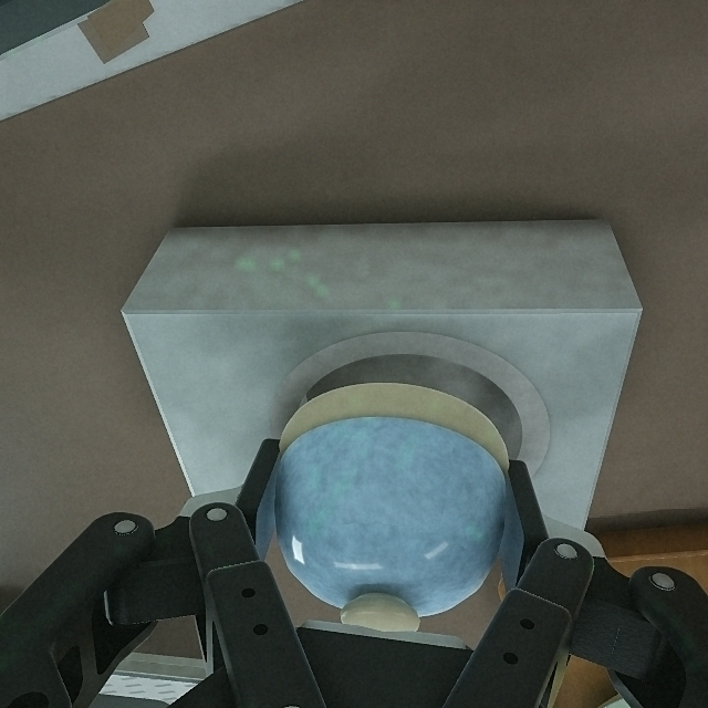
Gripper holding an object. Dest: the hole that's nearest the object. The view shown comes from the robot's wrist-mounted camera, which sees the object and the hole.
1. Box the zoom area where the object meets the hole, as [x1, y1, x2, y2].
[200, 278, 630, 708]
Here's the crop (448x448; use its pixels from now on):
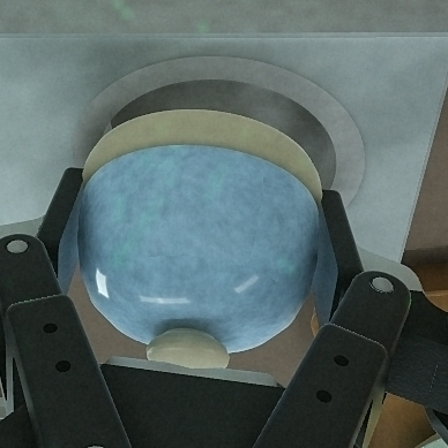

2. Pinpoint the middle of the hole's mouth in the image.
(215, 168)

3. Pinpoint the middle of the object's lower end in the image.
(201, 177)

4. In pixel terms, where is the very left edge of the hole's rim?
(98, 160)

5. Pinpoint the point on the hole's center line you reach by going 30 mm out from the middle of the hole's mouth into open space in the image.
(211, 258)

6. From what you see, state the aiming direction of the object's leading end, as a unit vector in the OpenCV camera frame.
[0.10, -0.74, 0.66]

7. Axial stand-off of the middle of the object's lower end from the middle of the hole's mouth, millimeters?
4 mm

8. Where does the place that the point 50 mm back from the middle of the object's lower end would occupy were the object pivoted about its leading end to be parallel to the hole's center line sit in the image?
(190, 348)

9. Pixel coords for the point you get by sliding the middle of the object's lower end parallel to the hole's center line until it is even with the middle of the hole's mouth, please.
(202, 166)

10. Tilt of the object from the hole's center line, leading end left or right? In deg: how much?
right, 1°

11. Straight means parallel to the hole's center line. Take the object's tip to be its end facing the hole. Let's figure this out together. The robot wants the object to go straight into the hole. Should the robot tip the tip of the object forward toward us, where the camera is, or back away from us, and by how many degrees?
Back away from us, 7 degrees.

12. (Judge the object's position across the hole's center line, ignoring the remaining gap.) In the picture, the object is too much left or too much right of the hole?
Too much left

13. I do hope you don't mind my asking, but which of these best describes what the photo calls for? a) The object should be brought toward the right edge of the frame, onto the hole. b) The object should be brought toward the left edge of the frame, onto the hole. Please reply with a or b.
a

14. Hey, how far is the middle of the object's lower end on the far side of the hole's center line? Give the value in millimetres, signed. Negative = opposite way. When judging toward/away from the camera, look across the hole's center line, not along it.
0
